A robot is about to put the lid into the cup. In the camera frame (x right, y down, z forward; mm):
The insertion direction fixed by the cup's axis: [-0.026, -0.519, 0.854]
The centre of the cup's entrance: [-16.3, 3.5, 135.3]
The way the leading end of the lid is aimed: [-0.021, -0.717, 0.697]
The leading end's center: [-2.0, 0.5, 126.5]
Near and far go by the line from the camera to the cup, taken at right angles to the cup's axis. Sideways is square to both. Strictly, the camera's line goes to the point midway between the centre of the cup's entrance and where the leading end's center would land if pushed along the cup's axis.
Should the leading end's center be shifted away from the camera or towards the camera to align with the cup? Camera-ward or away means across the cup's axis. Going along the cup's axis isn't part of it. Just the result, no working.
Away

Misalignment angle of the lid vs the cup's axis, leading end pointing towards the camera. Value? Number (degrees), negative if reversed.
14

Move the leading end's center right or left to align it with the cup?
Left

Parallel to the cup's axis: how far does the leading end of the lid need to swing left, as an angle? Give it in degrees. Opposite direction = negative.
-1
